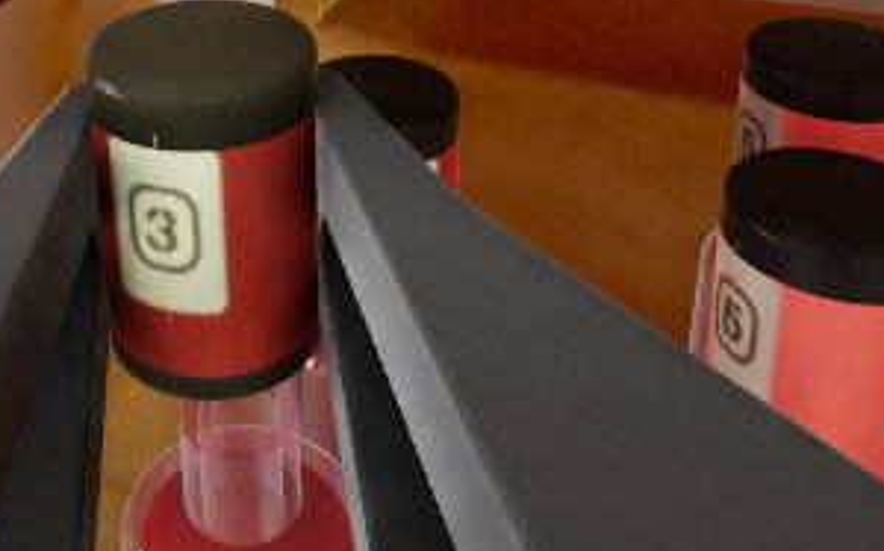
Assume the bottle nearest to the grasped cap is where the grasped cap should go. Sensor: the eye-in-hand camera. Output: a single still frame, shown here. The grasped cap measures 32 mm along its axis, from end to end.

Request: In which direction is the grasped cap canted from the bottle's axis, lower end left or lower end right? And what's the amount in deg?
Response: 0°
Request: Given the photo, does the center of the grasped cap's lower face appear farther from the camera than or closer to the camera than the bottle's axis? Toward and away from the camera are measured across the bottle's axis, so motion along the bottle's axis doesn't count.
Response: closer
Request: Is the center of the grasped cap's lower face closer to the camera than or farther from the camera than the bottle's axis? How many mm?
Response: closer, 3 mm
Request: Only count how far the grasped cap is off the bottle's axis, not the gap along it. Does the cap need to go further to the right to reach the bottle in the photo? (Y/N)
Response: Y
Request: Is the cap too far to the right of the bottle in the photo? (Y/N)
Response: N
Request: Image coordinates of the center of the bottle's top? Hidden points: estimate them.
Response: (238, 413)
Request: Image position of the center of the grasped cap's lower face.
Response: (216, 323)
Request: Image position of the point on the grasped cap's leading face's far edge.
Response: (213, 259)
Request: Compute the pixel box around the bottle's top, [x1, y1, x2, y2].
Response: [178, 371, 298, 460]
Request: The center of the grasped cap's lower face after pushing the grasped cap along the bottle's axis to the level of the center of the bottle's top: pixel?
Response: (222, 432)
